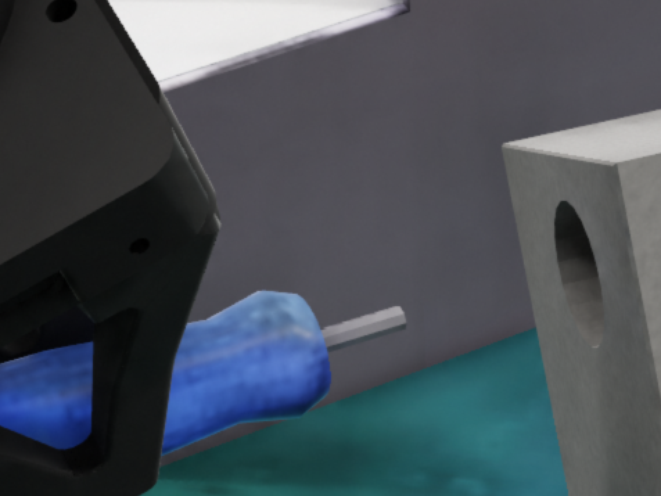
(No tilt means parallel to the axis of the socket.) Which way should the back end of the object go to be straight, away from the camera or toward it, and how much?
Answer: Away from the camera, 9 degrees.
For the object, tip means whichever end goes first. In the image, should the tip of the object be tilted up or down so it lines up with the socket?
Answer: down
